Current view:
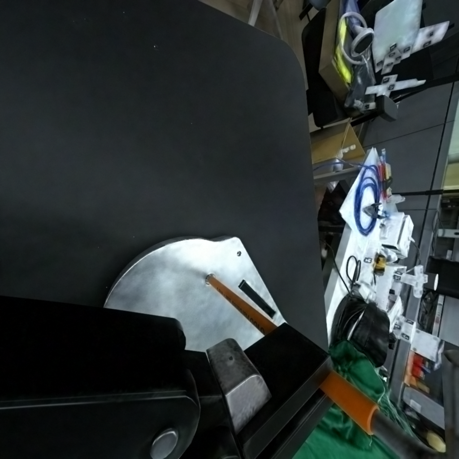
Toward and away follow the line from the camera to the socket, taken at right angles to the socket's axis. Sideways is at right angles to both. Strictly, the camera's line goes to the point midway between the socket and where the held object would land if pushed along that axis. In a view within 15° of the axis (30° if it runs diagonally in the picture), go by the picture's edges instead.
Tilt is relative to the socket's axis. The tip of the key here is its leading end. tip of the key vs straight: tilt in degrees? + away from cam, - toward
+7°
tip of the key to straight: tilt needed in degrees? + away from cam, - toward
-7°
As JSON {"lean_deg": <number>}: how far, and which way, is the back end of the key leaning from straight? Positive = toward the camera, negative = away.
{"lean_deg": 7}
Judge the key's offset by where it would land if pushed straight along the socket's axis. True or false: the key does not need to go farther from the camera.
False
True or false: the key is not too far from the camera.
True
